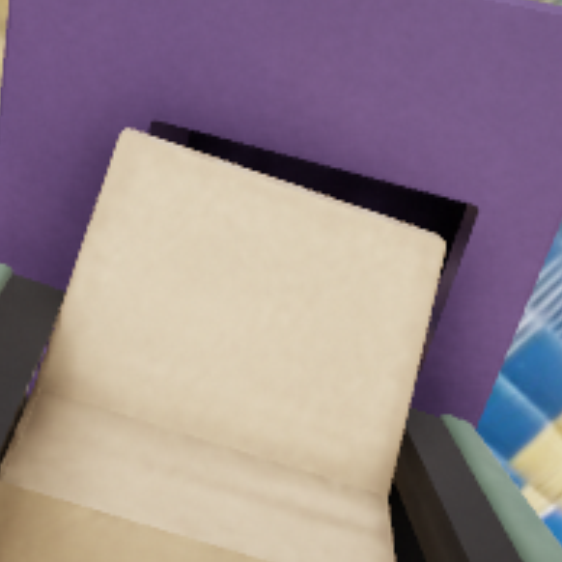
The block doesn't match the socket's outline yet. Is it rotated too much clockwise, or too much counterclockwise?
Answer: It's rotated too much clockwise.
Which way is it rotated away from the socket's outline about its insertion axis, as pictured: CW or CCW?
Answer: CW
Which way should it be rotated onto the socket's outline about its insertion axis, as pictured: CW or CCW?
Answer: CCW
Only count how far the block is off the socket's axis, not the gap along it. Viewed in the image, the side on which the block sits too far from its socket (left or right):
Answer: Left
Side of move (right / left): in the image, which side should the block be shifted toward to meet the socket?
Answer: Right
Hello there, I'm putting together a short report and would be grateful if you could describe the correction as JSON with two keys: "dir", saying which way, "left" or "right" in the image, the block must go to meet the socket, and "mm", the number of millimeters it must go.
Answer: {"dir": "right", "mm": 4}
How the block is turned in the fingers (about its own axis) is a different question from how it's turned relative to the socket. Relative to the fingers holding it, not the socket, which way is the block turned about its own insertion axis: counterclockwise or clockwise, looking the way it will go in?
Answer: Counterclockwise
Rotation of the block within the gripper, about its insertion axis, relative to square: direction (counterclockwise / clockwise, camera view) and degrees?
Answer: counterclockwise, 2°
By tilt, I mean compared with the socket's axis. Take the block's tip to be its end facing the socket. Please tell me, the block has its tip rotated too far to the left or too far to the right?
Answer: Too far to the left.
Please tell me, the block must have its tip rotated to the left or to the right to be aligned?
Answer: To the right.
